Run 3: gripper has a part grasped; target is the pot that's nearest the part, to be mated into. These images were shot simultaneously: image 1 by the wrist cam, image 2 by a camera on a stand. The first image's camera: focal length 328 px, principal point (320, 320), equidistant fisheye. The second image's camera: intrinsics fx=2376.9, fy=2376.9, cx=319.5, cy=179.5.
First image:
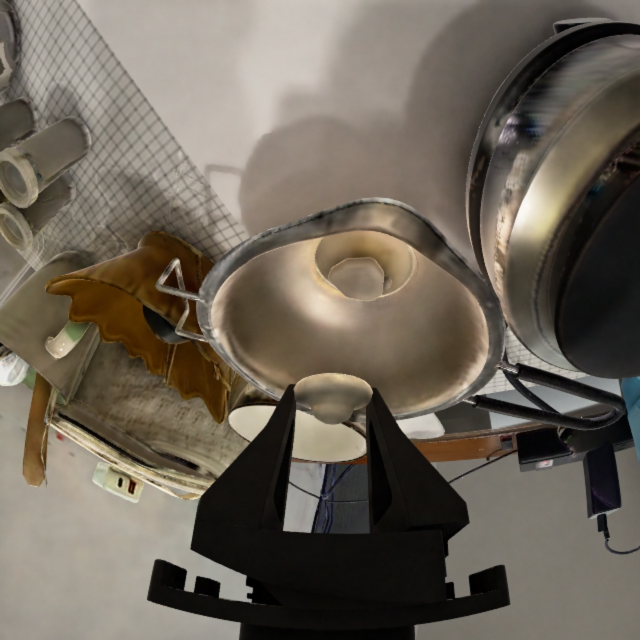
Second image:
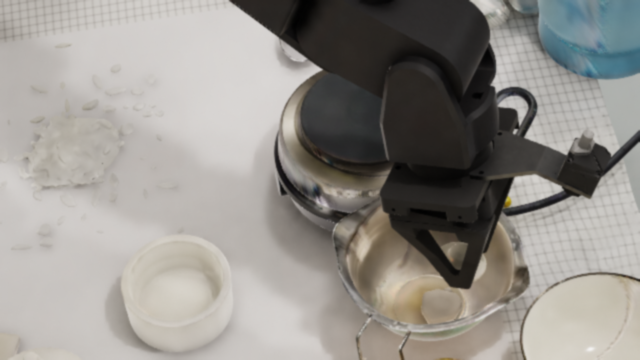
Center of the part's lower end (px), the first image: (333, 387)
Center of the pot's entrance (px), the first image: (349, 355)
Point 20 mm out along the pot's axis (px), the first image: (341, 398)
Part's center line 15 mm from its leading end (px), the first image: (332, 418)
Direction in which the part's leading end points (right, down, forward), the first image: [0.04, -0.82, 0.57]
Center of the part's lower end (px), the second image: (459, 266)
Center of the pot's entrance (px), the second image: (430, 256)
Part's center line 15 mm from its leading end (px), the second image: (462, 251)
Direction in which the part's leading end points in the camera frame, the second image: [-0.09, 0.71, 0.70]
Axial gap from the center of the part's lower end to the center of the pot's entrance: 3.9 mm
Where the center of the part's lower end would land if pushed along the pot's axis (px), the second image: (459, 269)
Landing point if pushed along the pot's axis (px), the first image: (334, 380)
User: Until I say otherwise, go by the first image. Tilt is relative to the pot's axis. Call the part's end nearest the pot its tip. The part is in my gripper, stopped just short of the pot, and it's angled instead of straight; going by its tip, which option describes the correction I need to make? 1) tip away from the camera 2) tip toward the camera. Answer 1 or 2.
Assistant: 1
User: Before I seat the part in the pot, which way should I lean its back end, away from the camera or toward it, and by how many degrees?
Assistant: Toward the camera, by 5.5 degrees.
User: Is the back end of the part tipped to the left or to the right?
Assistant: right
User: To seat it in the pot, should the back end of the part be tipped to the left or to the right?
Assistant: left
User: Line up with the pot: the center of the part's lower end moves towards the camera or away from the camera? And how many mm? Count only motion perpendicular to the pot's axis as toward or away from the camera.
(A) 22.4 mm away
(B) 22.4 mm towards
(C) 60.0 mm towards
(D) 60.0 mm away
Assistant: B
